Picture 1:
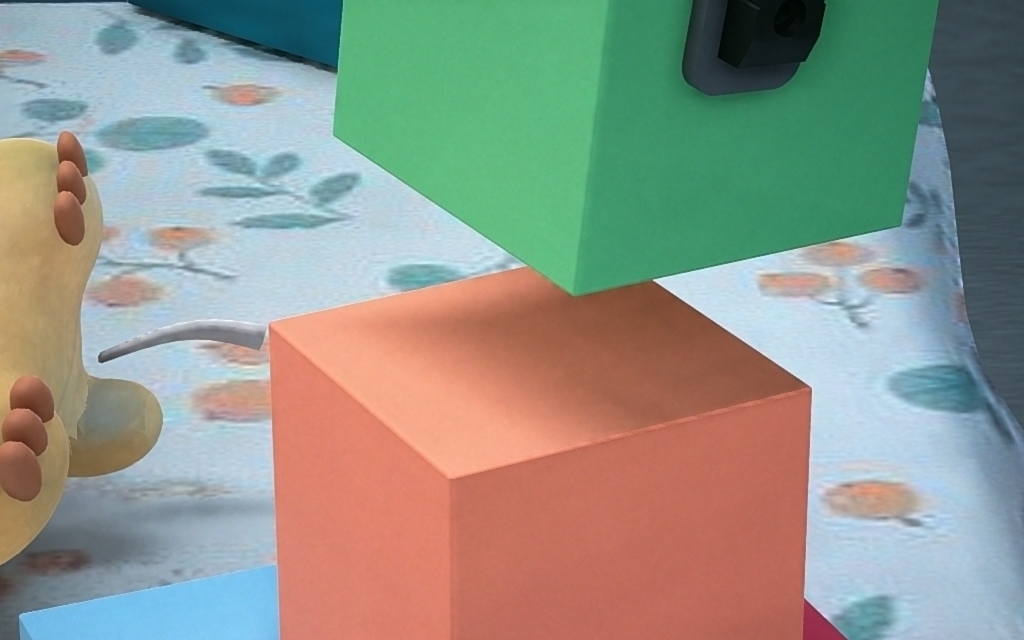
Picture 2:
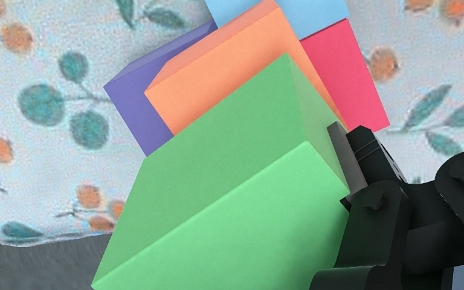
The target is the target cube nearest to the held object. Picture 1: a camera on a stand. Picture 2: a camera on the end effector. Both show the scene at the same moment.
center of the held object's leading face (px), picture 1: (613, 181)
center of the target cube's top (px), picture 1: (534, 352)
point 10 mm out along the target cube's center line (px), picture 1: (534, 299)
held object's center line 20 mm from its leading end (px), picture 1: (627, 72)
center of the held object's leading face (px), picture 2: (266, 171)
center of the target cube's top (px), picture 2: (251, 117)
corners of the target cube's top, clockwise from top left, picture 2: (142, 92), (279, 5), (356, 140), (226, 211)
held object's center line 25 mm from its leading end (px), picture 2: (268, 207)
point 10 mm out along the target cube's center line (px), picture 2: (251, 124)
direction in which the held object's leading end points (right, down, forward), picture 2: [0.04, -0.46, 0.89]
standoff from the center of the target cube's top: 30.0 mm
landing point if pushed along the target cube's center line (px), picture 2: (263, 144)
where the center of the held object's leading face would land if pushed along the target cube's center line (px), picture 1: (611, 340)

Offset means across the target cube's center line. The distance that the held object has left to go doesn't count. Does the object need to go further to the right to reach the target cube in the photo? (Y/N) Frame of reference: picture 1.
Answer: N

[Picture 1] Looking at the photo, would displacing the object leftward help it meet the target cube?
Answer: Yes

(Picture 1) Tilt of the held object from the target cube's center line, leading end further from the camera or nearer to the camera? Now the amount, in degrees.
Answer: 1.1 degrees further

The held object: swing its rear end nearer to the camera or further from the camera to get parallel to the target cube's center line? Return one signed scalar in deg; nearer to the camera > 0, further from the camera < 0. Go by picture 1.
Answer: -1.1

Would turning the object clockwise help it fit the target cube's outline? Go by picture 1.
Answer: Yes.

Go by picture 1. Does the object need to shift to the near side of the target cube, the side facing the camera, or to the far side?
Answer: near

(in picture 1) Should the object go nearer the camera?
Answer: Yes

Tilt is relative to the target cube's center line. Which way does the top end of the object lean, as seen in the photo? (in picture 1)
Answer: Right

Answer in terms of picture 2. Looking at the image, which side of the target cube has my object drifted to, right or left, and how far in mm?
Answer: Right, 4.5 mm

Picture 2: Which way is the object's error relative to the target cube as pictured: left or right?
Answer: Right
